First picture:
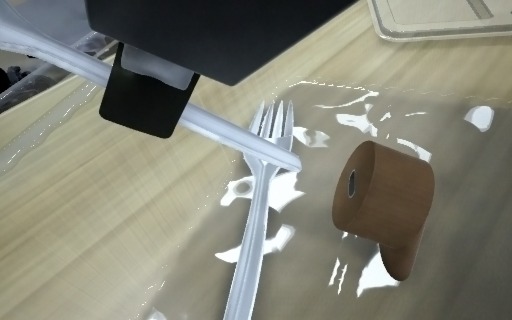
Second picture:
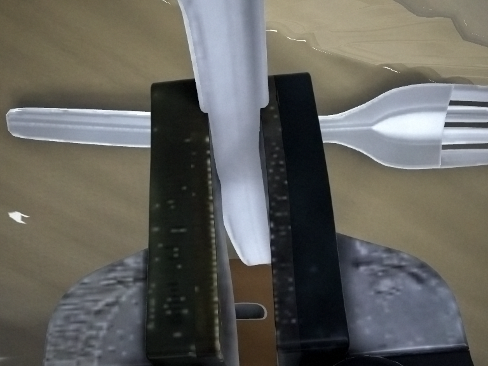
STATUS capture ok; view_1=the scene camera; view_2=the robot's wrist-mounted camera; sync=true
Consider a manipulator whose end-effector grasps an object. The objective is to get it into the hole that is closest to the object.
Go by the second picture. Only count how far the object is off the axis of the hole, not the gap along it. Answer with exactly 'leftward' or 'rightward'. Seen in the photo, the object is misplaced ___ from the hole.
rightward
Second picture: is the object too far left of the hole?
no
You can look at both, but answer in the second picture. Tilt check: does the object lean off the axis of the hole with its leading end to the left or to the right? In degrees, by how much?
8 degrees right
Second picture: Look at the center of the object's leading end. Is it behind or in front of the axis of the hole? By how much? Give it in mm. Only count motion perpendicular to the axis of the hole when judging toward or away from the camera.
3 mm behind
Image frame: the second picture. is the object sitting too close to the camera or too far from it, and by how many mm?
too far from the camera, 3 mm
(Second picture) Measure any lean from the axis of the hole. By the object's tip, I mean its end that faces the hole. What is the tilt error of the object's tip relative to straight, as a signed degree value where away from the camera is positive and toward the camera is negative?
+20°
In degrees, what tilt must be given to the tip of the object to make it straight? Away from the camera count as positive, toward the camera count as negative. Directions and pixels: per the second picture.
-20°
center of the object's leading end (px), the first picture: [300, 165]
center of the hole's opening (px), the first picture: [351, 184]
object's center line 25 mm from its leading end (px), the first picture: [243, 141]
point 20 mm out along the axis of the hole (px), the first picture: [301, 166]
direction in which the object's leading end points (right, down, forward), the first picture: [0.84, 0.34, 0.43]
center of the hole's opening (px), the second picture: [242, 311]
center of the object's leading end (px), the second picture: [261, 261]
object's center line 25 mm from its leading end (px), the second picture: [251, 225]
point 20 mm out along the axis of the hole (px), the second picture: [252, 268]
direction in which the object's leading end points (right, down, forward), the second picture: [0.10, 0.43, 0.90]
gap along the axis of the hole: 20 mm
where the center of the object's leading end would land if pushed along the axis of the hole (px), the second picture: [251, 303]
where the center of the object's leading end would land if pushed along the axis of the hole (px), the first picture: [349, 183]
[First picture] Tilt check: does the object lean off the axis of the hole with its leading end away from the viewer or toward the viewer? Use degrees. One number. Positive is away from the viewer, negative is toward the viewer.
21
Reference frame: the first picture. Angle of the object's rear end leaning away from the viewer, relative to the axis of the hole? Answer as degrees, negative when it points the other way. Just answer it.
-21
